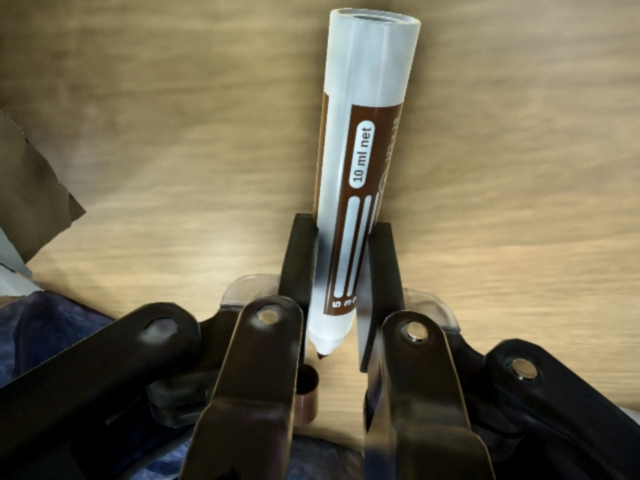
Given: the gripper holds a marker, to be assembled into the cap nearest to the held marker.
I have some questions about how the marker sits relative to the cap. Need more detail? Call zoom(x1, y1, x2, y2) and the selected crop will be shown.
zoom(260, 300, 410, 450)
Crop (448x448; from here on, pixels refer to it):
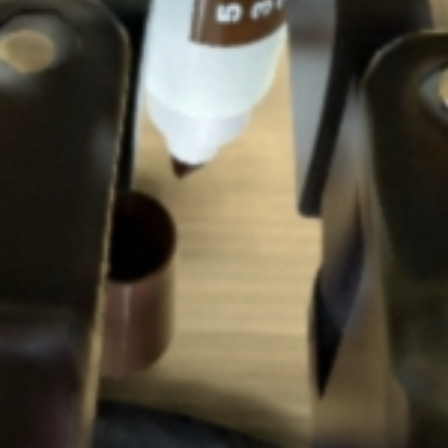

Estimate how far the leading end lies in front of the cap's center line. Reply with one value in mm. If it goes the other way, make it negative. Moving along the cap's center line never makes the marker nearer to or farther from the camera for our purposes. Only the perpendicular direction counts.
5

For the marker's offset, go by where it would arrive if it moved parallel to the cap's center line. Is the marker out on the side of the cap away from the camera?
No

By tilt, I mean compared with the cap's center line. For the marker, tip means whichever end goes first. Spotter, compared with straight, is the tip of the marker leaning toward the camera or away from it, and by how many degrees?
Toward the camera, 2°
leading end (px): [190, 171]
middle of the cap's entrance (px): [123, 234]
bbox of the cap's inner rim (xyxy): [74, 191, 173, 280]
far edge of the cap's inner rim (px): [130, 191]
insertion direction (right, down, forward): [-0.09, 0.77, 0.63]
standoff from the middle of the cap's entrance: 24 mm
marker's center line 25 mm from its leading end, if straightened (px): [211, 41]
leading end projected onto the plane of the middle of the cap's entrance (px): [174, 273]
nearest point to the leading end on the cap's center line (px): [134, 131]
